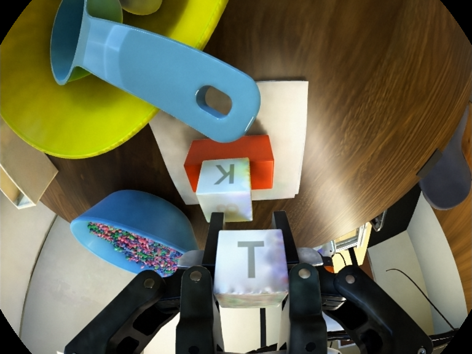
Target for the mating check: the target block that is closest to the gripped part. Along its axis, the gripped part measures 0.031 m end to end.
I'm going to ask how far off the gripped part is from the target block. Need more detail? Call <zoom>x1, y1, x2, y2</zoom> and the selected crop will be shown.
<zoom>150, 184, 320, 354</zoom>
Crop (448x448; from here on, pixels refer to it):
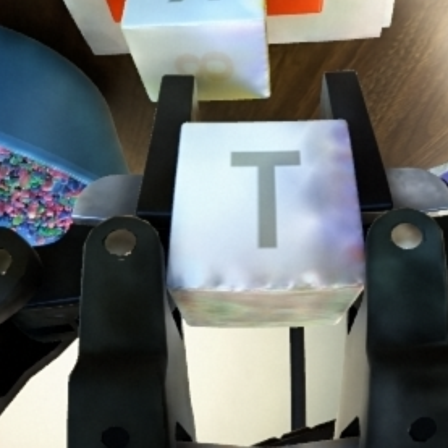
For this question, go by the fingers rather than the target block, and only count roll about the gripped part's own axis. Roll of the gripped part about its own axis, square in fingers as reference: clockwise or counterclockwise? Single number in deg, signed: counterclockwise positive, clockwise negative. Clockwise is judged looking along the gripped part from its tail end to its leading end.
-1
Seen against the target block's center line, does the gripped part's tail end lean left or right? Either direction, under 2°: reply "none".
none
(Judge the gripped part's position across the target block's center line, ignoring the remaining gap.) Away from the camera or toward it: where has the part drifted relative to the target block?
Away from it
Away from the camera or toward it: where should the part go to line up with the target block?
Toward it
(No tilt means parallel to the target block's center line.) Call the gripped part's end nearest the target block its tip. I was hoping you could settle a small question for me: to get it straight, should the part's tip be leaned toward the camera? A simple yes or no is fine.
Yes
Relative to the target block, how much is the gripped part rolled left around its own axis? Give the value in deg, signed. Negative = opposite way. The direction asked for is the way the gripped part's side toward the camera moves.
-3
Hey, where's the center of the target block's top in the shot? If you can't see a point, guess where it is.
[201, 67]
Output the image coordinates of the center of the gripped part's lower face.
[263, 162]
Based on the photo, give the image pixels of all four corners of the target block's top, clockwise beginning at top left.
[118, 27], [266, 20], [271, 100], [150, 103]
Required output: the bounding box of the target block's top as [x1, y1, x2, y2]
[118, 20, 271, 103]
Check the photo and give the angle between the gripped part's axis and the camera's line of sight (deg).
59°
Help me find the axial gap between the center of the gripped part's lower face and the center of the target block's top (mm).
21.1 mm
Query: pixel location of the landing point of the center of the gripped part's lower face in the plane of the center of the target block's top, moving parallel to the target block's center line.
[260, 75]
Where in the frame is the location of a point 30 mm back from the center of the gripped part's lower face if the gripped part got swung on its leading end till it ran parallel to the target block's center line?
[265, 311]
